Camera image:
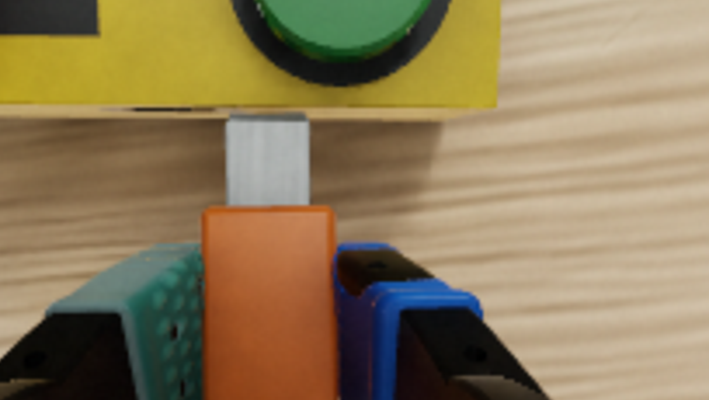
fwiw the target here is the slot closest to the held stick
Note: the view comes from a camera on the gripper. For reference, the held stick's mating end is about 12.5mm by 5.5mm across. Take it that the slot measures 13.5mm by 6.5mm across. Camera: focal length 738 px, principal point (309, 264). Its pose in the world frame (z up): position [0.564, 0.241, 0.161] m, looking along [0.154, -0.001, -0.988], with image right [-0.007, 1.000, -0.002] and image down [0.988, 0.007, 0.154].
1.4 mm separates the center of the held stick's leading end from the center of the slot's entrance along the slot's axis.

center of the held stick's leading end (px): (268, 115)
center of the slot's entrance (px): (171, 110)
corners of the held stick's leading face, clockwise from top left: (224, 112), (309, 110), (309, 118), (229, 119)
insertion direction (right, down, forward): [0.01, -0.99, -0.15]
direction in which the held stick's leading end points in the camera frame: [-0.01, -1.00, 0.02]
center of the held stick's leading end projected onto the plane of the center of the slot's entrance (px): (268, 106)
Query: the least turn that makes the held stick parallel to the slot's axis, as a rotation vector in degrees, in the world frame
[0, 10, -1]
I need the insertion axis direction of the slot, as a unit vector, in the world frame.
[-1.00, 0.00, 0.00]
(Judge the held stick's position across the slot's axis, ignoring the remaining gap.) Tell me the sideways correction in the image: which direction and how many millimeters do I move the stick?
Left, 15 mm
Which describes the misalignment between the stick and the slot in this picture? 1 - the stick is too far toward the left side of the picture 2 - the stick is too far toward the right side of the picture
2
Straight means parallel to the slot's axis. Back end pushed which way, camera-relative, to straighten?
Away from the camera.
